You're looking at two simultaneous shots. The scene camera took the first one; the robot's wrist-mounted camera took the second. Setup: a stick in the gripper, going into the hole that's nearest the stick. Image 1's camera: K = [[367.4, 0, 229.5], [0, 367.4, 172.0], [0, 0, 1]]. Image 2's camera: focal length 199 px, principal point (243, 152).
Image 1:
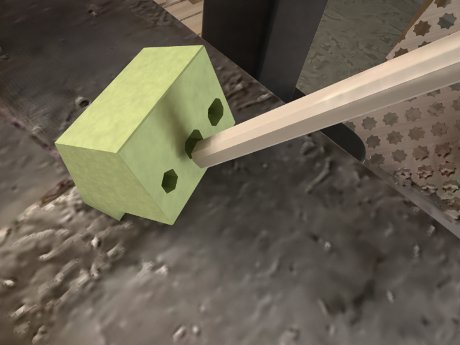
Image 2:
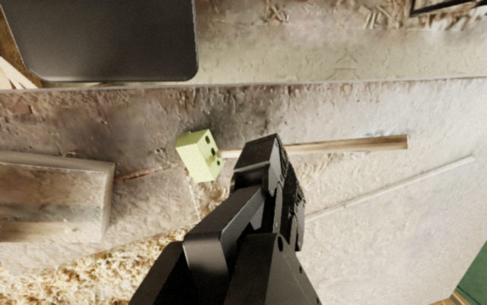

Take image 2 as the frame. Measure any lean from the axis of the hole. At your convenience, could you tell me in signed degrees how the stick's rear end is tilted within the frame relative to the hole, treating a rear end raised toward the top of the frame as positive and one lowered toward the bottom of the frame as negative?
-4°
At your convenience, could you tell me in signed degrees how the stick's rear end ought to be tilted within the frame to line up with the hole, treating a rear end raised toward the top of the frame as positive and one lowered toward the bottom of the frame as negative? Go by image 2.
+4°
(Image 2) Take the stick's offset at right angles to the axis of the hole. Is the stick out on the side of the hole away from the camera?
Yes
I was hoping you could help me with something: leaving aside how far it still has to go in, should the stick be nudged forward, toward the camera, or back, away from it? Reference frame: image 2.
forward
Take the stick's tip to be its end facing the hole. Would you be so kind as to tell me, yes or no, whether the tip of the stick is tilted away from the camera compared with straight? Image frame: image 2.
Yes
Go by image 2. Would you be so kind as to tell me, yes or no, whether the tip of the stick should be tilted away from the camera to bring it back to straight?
No
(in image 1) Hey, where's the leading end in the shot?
(201, 154)
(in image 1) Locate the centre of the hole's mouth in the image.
(194, 144)
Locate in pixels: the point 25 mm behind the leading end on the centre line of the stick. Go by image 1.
(250, 136)
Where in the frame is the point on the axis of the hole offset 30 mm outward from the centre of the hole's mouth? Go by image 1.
(262, 152)
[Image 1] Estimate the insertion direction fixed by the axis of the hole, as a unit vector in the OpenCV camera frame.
[-0.85, -0.14, 0.51]
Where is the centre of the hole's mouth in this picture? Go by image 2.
(213, 151)
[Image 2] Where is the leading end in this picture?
(218, 154)
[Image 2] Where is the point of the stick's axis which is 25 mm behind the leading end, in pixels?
(230, 153)
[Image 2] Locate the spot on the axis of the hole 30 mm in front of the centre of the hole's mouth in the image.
(232, 148)
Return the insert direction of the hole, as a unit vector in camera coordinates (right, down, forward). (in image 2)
[-0.92, 0.17, 0.35]
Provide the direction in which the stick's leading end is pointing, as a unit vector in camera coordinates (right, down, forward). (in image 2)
[-0.72, 0.05, 0.70]
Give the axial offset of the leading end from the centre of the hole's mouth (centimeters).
0.65
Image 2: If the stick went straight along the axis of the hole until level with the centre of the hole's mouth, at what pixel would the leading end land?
(214, 154)
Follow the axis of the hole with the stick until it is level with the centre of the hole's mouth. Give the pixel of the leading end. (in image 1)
(188, 152)
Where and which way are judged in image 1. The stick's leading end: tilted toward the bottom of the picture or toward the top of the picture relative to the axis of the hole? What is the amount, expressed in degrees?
20 deg down
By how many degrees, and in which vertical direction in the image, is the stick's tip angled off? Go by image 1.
20° down
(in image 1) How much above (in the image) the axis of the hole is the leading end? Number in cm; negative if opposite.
-0.37
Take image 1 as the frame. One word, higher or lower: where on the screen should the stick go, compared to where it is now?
higher
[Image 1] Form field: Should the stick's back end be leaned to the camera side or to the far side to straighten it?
The back end should be leaned 14° to the far side.
